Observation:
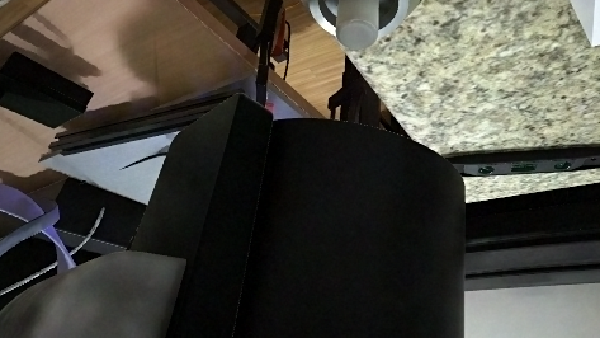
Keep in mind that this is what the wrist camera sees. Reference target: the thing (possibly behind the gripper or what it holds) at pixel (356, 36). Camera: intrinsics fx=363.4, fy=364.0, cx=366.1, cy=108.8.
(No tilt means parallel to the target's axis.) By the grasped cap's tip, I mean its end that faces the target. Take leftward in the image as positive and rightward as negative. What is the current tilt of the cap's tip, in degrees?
-7°
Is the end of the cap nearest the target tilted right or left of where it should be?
right
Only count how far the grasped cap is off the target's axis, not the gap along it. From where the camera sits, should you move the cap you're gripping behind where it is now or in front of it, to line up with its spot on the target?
In front
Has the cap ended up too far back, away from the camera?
Yes
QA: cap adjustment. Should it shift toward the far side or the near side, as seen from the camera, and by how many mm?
Near side, 6.2 mm
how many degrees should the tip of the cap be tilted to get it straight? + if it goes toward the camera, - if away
-2°
